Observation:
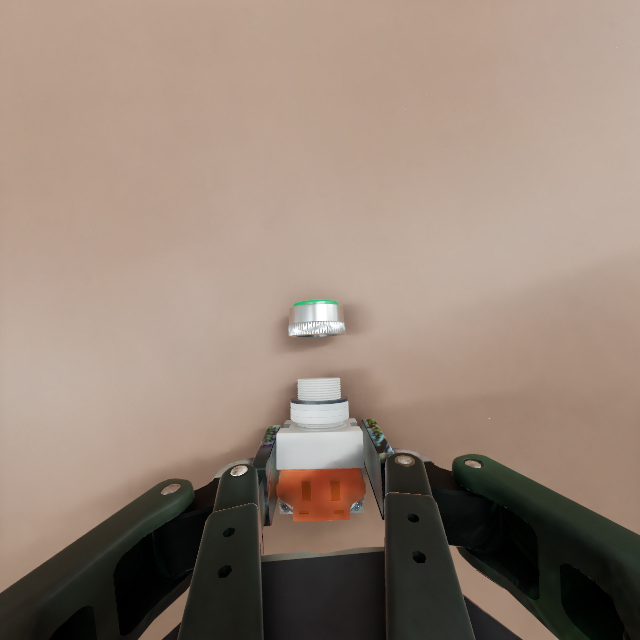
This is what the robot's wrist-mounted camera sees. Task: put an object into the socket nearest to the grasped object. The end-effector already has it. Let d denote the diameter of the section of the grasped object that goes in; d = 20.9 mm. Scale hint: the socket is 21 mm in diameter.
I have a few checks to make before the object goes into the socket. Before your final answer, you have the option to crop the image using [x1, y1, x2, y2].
[180, 270, 470, 560]
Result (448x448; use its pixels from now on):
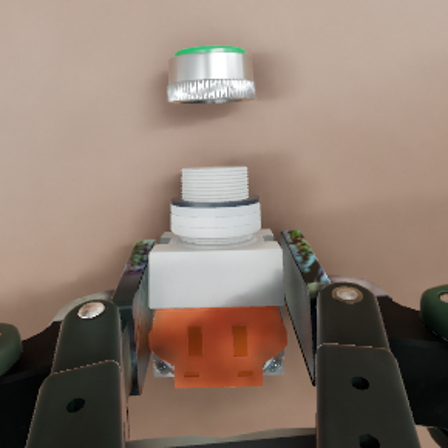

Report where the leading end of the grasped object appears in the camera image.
(214, 167)

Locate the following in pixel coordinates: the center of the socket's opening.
(211, 101)

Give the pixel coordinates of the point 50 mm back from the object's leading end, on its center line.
(219, 341)

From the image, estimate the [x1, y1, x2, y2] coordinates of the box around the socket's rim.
[179, 99, 244, 103]

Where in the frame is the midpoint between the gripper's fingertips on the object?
(216, 263)

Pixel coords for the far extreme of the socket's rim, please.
(212, 103)

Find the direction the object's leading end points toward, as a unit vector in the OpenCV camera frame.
[-0.03, -0.98, 0.18]

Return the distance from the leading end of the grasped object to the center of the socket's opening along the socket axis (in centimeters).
2.1 cm

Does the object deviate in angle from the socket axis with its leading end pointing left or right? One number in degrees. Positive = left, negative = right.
-0.8

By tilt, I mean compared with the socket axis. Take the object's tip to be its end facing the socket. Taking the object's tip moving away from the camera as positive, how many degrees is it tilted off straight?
4.3°

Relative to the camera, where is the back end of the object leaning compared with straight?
Toward the camera

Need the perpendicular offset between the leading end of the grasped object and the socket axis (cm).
0.2 cm
